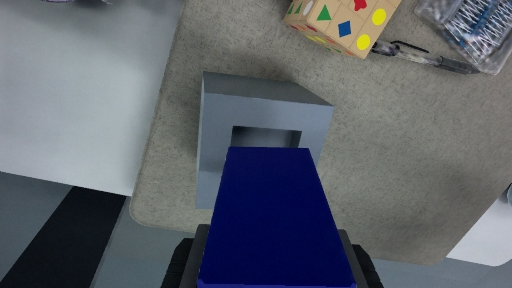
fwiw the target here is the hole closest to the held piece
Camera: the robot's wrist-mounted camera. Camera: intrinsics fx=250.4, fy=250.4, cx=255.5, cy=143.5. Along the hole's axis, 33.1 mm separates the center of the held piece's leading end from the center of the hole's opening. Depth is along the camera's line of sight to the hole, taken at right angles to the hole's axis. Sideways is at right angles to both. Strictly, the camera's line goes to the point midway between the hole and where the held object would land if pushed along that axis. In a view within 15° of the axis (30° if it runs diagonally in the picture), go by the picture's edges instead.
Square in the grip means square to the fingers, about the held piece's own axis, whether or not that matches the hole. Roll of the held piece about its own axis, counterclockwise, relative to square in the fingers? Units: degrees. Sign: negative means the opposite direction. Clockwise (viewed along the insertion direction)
+1
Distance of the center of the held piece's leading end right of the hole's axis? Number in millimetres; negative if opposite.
-2
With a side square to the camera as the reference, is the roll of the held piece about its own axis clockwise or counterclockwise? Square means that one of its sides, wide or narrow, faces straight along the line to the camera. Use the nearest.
clockwise
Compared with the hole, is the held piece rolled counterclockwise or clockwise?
counterclockwise
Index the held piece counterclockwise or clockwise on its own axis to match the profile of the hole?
clockwise
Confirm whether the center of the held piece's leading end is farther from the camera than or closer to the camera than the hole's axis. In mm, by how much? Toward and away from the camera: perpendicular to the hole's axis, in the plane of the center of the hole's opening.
closer, 7 mm
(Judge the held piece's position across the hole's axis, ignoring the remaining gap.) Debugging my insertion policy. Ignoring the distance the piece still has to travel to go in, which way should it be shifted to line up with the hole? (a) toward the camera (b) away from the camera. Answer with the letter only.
b
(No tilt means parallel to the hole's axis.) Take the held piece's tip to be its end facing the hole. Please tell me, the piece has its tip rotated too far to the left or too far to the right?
Too far to the right.
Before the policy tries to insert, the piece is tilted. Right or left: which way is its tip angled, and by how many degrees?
Right, 12 degrees
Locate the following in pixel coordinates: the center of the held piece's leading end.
(267, 179)
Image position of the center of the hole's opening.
(262, 160)
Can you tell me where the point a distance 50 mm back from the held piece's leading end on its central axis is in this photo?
(270, 252)
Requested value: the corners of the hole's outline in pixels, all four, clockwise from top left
(232, 125), (302, 130), (287, 189), (224, 188)
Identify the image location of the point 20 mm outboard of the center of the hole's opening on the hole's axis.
(269, 175)
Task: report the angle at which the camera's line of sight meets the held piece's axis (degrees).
36°
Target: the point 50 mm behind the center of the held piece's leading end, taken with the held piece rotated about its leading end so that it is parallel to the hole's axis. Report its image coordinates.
(296, 247)
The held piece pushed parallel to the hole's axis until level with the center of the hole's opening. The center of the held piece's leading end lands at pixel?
(255, 153)
